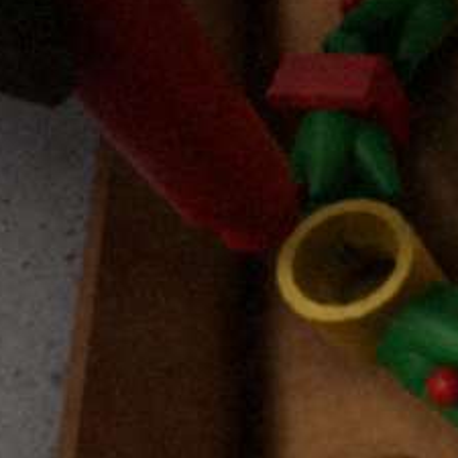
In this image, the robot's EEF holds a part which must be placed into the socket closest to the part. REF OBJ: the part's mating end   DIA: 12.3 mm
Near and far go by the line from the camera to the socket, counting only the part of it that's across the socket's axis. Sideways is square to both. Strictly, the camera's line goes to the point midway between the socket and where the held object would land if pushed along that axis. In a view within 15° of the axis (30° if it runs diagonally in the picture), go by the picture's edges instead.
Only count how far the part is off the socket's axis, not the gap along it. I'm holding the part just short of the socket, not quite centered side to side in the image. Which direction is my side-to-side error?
Leftward.
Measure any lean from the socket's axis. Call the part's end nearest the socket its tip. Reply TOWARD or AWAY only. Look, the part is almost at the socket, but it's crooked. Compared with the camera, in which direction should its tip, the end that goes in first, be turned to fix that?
AWAY
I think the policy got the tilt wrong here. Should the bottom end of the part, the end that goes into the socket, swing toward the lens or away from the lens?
away
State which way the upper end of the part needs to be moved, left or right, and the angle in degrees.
Left, 5.6 degrees
